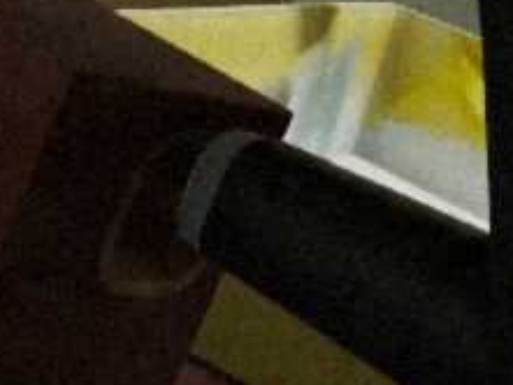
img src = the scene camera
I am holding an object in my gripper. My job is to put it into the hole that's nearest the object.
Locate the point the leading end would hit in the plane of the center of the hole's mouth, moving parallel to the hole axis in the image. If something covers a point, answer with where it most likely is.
(193, 169)

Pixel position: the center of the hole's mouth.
(176, 214)

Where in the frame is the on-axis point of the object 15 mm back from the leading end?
(352, 257)

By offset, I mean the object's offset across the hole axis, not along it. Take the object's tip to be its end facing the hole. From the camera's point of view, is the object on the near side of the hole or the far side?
The near side.

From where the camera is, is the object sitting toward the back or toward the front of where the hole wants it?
front

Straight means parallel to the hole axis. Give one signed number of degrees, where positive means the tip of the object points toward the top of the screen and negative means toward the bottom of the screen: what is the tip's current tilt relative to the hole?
-3

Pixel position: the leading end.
(216, 183)

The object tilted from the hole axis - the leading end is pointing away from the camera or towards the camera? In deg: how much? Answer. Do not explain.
5° towards

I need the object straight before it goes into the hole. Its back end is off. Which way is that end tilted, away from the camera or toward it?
Away from the camera.

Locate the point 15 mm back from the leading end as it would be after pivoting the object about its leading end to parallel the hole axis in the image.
(342, 261)

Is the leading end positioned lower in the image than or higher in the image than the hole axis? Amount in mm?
4 mm higher

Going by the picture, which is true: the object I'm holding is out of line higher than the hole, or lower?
higher
